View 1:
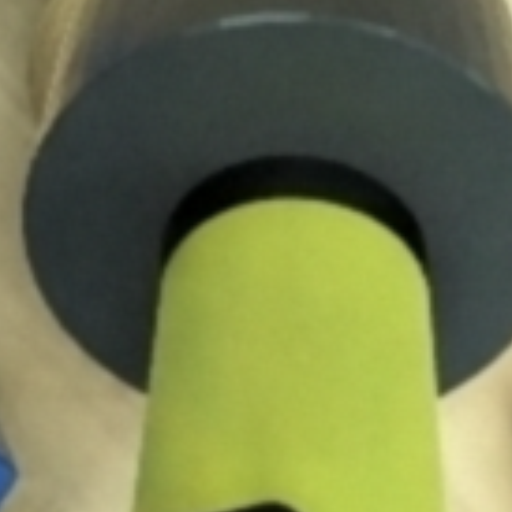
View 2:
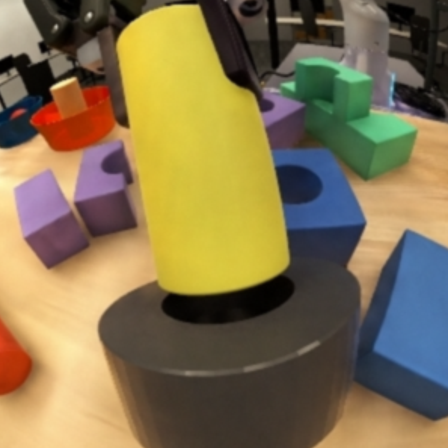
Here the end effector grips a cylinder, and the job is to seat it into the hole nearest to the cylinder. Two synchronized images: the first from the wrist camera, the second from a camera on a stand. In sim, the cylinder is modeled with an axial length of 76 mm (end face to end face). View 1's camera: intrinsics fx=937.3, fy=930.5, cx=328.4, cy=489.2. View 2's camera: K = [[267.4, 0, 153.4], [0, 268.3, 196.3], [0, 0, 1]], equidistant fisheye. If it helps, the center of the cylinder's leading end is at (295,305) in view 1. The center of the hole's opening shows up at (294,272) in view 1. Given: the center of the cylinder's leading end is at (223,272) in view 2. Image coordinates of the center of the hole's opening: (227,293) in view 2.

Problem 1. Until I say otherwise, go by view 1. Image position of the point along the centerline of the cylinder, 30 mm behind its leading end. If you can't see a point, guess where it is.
(294,478)

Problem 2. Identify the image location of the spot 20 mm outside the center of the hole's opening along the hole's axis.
(293,374)

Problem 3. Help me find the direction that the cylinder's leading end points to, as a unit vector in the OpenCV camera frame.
[-0.01, -0.83, 0.55]

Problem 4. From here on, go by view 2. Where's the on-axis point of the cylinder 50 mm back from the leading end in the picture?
(189,105)

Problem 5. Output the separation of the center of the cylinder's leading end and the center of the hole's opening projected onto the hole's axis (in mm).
6.7 mm

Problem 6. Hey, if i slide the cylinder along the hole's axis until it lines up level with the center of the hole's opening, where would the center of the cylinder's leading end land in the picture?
(226,293)

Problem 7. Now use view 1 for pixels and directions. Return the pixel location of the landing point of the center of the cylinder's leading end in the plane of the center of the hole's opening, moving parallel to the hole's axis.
(295,272)

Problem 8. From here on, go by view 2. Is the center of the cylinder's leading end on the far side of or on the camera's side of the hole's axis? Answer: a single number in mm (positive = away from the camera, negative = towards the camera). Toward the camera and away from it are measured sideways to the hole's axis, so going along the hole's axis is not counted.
-0.1

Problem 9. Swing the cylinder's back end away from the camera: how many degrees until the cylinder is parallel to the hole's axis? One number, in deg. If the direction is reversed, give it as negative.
-1
